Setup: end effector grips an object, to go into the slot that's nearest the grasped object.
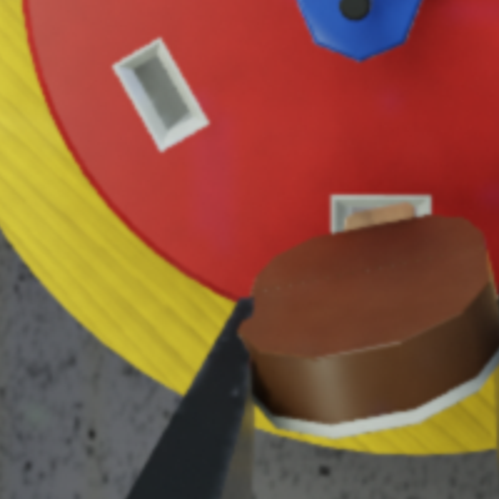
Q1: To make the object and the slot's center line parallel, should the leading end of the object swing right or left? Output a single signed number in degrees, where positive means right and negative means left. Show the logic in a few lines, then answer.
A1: Leading end at [382, 211]
30 mm back along its center line: [374, 306]
If it were straight, that would be at [373, 283]
The difference has a component of 0.9 px right
At about 9.33 px/mm, that's 0.9 / 9.33 = 0.1 mm
Its rear end leans asin(0.1 / 30) = 0° that way
Answer: 0
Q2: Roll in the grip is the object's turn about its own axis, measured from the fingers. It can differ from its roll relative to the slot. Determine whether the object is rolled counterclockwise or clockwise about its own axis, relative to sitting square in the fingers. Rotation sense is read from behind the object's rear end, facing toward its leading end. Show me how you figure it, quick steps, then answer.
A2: Across its leading end, its midline runs from [352, 217] to [412, 205]
Square in the fingers, that would run from [351, 210] to [412, 212]
So it's rolled about 13° counterclockwise
Answer: counterclockwise
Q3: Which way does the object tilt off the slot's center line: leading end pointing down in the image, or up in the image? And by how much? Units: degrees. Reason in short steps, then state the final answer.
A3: Leading end at [382, 211]
30 mm back along its center line: [374, 306]
If it were straight, that would be at [373, 283]
The difference has a component of 23.5 px down in the image
At about 9.44 px/mm, that's 23.5 / 9.44 = 2.5 mm
Its rear end leans asin(2.5 / 30) = 5° that way, so its leading end points up in the image
Answer: up, 5°
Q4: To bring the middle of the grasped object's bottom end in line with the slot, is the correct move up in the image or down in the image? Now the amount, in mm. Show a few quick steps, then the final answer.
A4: Leading end at [382, 211], slot at [381, 224]
Gap along the axis ≈ 11.1 mm
Pushed straight in, it lands at [384, 191]
Its miss has a component of 32.9 px up in the image
Scale that way ≈ 7.2 px/mm
Offset = 32.9 / 7.2 = 4.6 mm
Answer: down, 4.6 mm
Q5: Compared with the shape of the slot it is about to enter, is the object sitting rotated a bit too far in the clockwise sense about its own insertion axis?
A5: No
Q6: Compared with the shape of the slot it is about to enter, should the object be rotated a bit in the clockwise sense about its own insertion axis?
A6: Yes
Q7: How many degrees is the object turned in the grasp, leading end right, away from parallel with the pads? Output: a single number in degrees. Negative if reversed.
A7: 4
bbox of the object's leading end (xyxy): [352, 199, 412, 223]
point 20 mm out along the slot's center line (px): [375, 267]
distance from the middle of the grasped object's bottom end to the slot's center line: 4.6 mm
